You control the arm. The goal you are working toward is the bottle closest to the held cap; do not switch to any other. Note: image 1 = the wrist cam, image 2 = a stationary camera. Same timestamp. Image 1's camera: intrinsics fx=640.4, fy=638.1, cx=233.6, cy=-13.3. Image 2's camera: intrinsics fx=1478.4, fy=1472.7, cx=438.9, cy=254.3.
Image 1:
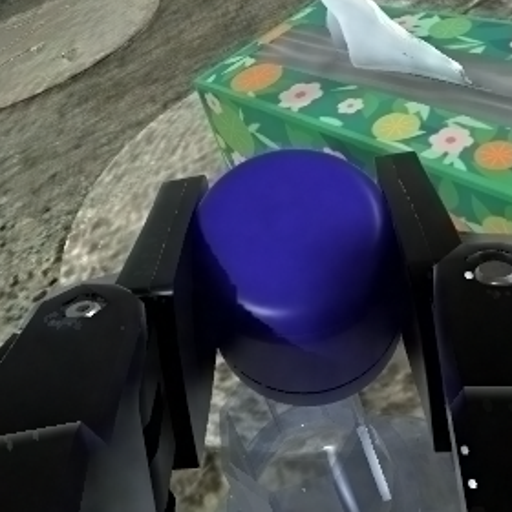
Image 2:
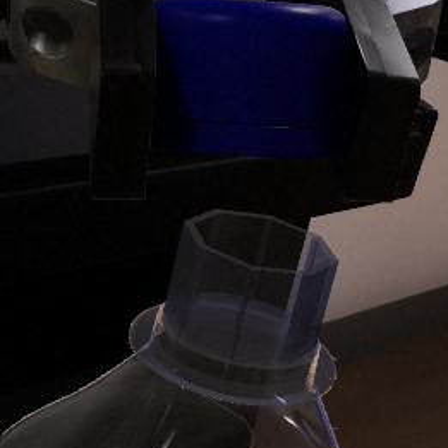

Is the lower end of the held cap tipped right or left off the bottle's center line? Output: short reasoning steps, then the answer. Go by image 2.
Lower end at [241, 146]
20 mm back along its center line: [248, 5]
If it were straight, that would be at [274, 13]
The difference has a component of 27.6 px left
At about 7.27 px/mm, that's 27.6 / 7.27 = 3.8 mm
Its top leans asin(3.8 / 20) = 11° that way, so its lower end points right
Answer: Right
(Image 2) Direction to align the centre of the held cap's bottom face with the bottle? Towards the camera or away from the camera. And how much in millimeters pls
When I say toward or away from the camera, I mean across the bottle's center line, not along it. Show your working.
Image 2: lower end at [241, 146], bottle at [261, 240]
Image 1: lower end at [305, 302], bottle at [288, 418]
Let g be the gap along the axis, d the offset away from image 2's camera, and s the offset to the right in image 2
s ≈ -6.2 mm
In image 2 it looks 12.3 mm out along the axis: 0.93 g + 0.36 d + 0.01 s = 12.3
In image 1 it looks 12.1 mm out along the axis: 0.62 g - 0.66 d + 0.42 s = 12.1
Solving: g = 16.1 mm, d = -7.2 mm
Answer: Away, 7.2 mm
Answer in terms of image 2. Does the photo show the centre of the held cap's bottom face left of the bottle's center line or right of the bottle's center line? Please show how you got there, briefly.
Lower end at [241, 146], bottle at [261, 240]
Gap along the axis ≈ 16.0 mm
Pushed straight on, it lands at [216, 247]
Its miss has a component of 42.1 px left
Scale that way ≈ 6.78 px/mm
Offset = 42.1 / 6.78 = 6.2 mm
Answer: Left
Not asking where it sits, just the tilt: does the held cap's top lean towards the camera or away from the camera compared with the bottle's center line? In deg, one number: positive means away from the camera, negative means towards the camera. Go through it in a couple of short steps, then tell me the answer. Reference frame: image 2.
If it were straight, the held cap would be seen about 72° from end-on
It's seen about 85° from end-on
Its top leans 85 - 72 = 13° away from the camera, so its lower end points towards the camera
Answer: 13
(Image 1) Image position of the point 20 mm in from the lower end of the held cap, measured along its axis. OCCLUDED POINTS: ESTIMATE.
[287, 223]
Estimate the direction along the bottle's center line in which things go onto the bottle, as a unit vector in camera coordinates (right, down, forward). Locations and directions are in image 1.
[0.31, 0.90, 0.32]
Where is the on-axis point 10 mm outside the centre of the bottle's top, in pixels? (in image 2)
[277, 180]
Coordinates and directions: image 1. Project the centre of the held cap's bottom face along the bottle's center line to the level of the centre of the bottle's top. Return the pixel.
[332, 375]
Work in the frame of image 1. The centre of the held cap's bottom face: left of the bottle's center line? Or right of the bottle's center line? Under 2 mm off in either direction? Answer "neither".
Right
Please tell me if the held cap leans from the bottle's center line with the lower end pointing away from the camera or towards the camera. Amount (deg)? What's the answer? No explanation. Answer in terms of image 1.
Away, 16°
